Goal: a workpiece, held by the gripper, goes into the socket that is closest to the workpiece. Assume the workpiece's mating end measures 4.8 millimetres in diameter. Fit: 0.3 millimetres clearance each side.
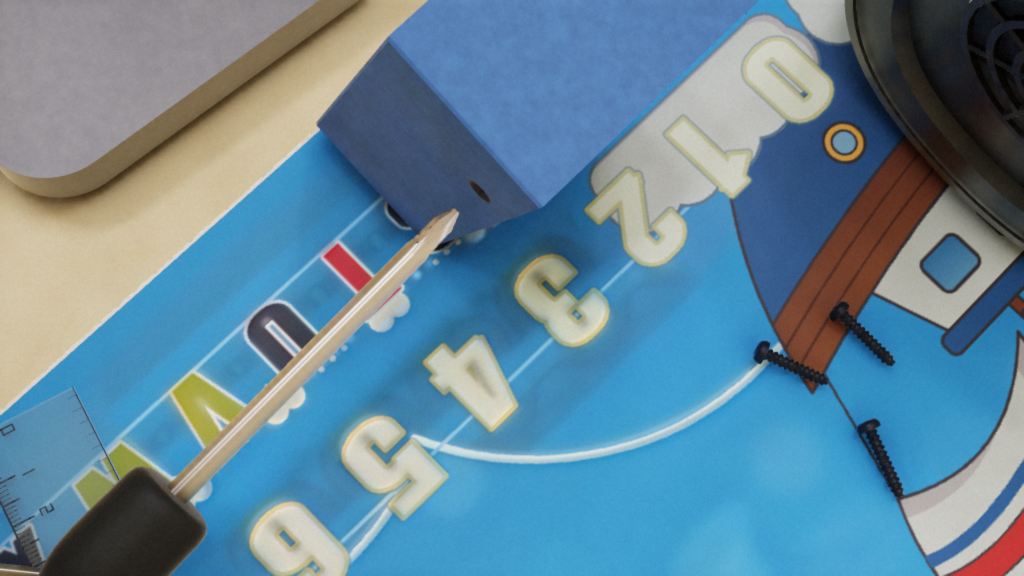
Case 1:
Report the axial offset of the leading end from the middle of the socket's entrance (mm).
4.7 mm

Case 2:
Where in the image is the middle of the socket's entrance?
[479, 191]

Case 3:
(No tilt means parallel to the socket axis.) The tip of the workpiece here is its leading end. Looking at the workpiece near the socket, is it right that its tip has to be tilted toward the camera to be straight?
No

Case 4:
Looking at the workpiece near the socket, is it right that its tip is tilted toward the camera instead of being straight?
Yes

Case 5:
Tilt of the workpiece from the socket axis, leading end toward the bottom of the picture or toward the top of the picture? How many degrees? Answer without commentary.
up, 2°

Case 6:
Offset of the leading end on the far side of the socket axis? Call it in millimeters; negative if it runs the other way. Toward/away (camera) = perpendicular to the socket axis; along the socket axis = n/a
4.3

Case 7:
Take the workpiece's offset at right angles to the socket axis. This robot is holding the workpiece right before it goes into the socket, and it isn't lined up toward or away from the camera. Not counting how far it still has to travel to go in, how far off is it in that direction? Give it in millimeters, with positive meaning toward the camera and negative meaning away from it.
-4.3 mm

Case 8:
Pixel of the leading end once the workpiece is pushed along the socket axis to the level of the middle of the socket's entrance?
[474, 193]

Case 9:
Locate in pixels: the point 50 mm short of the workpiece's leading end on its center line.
[266, 403]

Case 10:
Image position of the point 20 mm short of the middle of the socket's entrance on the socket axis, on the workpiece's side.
[401, 265]

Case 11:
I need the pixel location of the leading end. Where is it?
[456, 210]
